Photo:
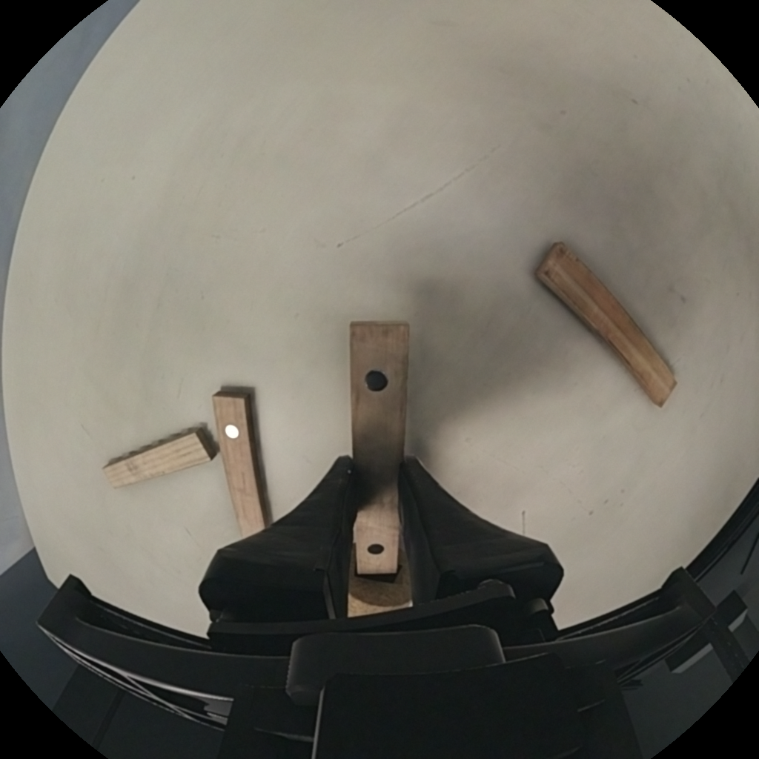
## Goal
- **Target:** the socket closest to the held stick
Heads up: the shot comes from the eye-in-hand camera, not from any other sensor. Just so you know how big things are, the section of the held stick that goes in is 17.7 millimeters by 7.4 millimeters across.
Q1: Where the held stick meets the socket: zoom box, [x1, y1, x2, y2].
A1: [290, 440, 480, 630]
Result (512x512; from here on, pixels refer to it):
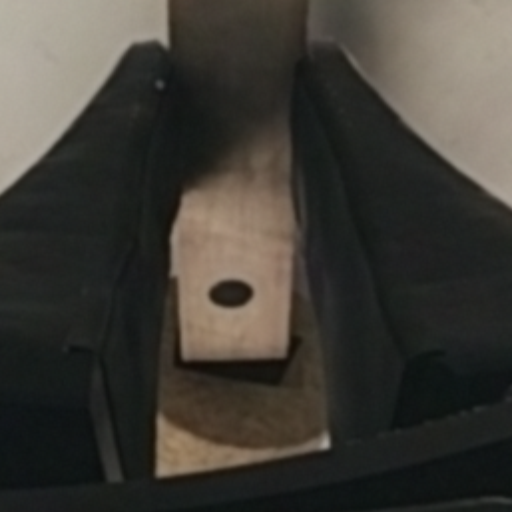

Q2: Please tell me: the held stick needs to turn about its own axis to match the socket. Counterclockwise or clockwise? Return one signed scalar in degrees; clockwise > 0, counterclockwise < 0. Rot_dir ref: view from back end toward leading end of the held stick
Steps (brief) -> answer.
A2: Across its leading end, its midline runs from (182, 345) to (285, 343)
Matched to the socket, that would run from (183, 342) to (285, 346)
So it's rolled about 5° counterclockwise
So: 5

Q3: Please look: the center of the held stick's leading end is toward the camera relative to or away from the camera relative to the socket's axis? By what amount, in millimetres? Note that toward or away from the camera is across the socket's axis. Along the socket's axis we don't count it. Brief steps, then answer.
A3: Leading end at (234, 344), socket at (240, 352)
Gap along the axis ≈ 5.0 mm
Pushed straight in, it lands at (227, 360)
Its miss has a component of 12.3 px toward the camera
Scale that way ≈ 4.21 px/mm
Offset = 12.3 / 4.21 = 2.9 mm
So: Toward, 2.9 mm

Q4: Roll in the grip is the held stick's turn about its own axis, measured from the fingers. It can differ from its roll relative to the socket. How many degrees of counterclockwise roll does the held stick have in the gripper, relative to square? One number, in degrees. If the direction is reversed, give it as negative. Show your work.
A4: Across its leading end, its midline runs from (182, 345) to (285, 343)
Square in the fingers, that would run from (182, 344) to (285, 343)
So it's rolled about 0°
So: 0

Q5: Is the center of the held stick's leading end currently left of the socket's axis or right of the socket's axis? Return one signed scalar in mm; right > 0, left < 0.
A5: -1.6

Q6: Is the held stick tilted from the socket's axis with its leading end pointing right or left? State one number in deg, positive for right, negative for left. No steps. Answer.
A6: 13
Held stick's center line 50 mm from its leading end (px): (235, 121)
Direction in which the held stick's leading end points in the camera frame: [-0.01, 0.95, 0.31]
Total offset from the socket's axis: 3.3 mm
